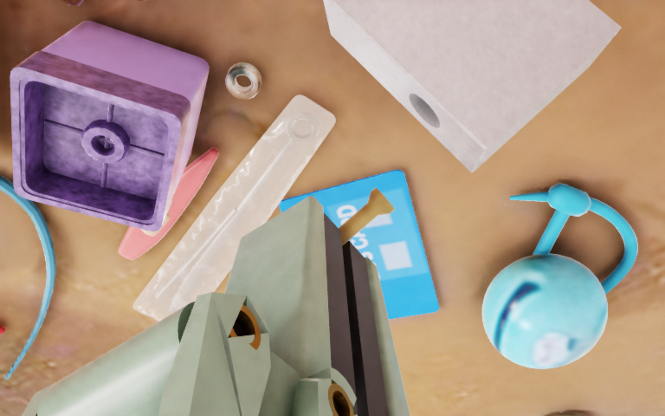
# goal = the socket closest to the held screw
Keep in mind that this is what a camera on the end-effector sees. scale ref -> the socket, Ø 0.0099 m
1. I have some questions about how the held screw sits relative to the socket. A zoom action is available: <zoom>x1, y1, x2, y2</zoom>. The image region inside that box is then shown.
<zoom>320, 80, 510, 270</zoom>
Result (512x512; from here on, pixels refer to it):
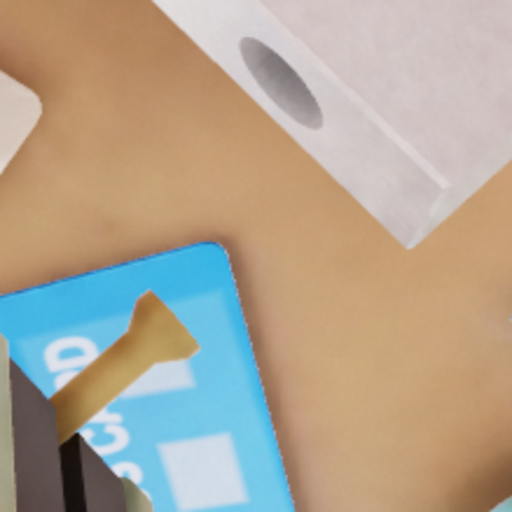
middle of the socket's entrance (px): (280,83)
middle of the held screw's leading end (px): (174,319)
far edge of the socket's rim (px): (269,97)
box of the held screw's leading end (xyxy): [148, 289, 200, 349]
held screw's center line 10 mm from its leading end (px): (90,390)
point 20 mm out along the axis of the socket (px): (100,244)
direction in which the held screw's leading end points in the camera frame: [0.76, -0.65, -0.02]
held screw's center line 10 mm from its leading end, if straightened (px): (92,392)
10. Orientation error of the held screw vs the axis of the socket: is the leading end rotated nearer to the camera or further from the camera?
nearer
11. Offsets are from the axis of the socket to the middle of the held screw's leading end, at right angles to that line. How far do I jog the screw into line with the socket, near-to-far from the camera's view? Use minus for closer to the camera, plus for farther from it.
-11.7 mm
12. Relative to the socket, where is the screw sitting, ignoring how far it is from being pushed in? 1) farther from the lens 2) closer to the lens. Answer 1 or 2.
1
